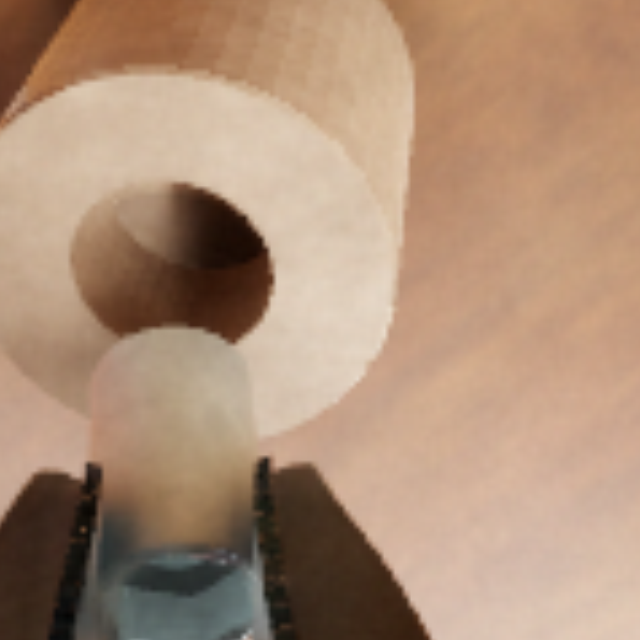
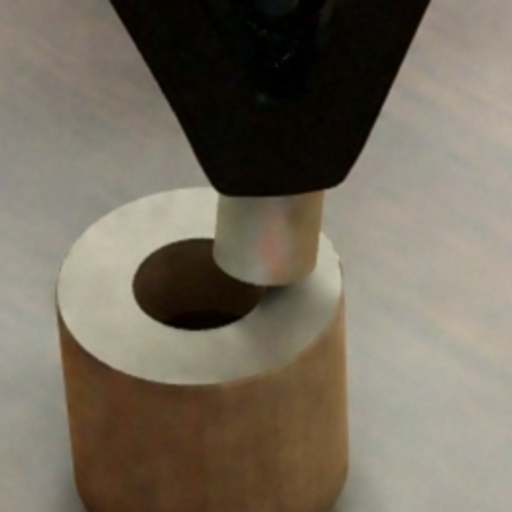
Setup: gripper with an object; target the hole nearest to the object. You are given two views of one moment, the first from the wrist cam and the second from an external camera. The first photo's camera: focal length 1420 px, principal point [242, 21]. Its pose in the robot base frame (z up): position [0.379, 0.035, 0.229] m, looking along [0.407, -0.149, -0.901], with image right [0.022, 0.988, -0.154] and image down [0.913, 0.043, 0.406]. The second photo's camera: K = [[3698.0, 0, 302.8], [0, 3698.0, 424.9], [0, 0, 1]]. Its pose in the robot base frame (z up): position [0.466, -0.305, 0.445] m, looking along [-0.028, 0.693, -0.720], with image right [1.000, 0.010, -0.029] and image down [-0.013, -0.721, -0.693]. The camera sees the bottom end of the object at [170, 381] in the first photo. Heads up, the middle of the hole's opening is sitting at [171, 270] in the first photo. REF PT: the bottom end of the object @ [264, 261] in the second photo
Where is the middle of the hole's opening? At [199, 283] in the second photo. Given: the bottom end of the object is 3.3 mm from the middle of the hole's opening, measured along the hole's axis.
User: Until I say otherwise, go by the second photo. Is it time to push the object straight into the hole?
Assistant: No. Swing the object's tail end 7.8 degrees to the left and 12.5 degrees toward the viewer, pivoting on its leading end. Shift the object 7.9 mm to the left. Then guide it straight in.
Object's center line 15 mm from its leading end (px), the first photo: [177, 540]
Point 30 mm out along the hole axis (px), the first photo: [69, 560]
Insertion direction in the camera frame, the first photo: [0.15, -0.41, 0.90]
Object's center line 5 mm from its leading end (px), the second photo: [268, 224]
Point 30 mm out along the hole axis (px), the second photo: [186, 93]
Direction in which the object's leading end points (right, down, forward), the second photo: [-0.10, 0.83, 0.55]
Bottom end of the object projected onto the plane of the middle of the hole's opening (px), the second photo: [265, 280]
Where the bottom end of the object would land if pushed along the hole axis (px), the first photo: [179, 354]
